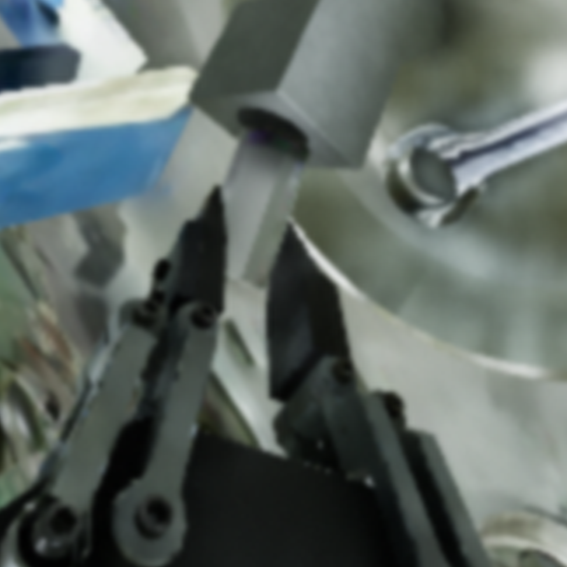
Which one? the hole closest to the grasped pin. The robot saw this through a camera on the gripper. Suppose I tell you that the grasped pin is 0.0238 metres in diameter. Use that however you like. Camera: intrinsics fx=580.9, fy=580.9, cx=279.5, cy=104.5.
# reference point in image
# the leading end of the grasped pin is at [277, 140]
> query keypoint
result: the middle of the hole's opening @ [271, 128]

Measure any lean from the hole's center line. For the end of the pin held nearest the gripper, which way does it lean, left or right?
right
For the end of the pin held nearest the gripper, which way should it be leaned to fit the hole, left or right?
left
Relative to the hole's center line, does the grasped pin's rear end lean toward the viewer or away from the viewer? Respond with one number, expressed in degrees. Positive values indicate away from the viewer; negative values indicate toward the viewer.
3.6
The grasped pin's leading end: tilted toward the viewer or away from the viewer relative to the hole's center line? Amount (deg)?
toward, 3.6°
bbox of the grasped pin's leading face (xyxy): [243, 123, 312, 155]
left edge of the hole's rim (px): [236, 112]
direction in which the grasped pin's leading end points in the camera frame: [0.33, -0.87, 0.36]
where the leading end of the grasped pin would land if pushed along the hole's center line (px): [280, 132]
